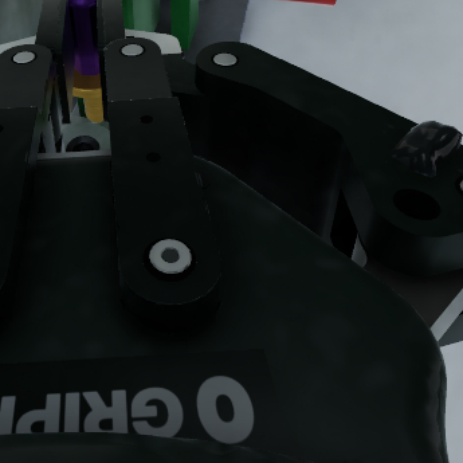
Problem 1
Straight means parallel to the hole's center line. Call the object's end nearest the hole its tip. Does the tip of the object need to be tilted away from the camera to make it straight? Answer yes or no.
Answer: no

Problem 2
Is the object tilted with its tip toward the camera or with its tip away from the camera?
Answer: It's tilted 2° with its tip away from the camera.

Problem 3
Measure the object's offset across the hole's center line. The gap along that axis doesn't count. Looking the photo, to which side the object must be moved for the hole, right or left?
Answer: Left

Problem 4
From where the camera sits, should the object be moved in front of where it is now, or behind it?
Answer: in front

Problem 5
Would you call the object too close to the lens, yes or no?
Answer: No

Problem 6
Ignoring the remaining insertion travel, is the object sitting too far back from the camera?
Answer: Yes.
